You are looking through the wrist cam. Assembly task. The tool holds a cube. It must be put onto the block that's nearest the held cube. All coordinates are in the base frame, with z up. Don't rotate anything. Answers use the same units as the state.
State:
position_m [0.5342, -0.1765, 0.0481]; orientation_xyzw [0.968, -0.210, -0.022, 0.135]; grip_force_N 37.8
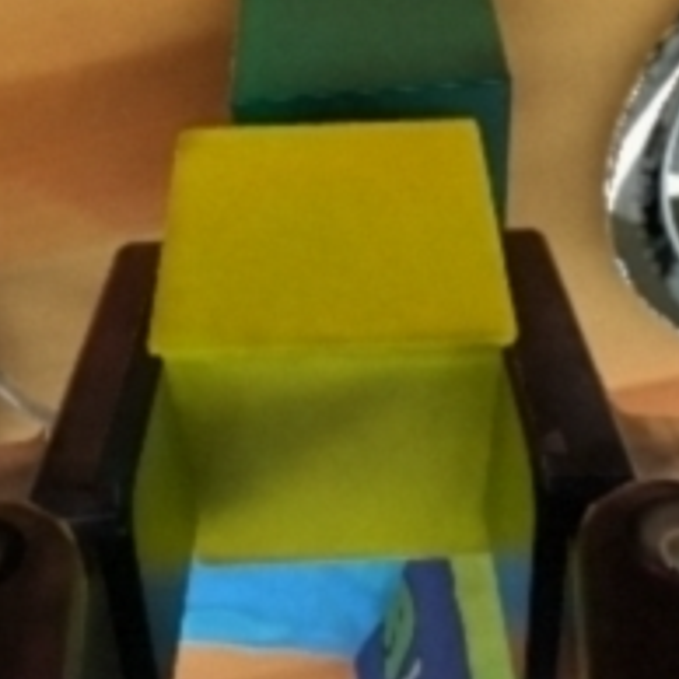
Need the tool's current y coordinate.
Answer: -0.1765
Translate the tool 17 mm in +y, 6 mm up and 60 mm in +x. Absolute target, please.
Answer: [0.5942, -0.1595, 0.0541]
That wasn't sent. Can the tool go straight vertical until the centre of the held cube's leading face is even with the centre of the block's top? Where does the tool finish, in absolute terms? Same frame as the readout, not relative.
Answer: [0.5342, -0.1765, 0.0409]
